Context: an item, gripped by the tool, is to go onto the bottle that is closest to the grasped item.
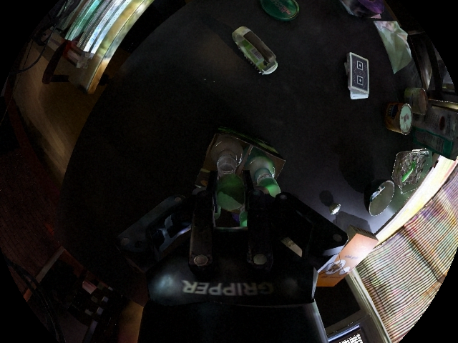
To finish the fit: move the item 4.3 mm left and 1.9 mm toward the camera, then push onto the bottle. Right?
No. Swing the item's back end 4 degrees toward the camera, pivoting on its leading end. Then make that move, and push it straight on.
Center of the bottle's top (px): (226, 171)
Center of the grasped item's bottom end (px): (230, 184)
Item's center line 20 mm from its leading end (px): (230, 197)
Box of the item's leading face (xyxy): [217, 173, 243, 195]
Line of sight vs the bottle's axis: 22 degrees
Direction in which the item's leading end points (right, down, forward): [0.00, -0.44, 0.90]
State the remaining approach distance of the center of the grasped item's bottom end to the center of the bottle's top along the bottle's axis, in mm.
Unclear from this far: roughly 25 to 44 mm. A closer look would settle it.
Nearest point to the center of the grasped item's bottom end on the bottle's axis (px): (225, 183)
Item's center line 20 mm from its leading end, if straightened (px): (230, 195)
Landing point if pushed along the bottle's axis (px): (230, 173)
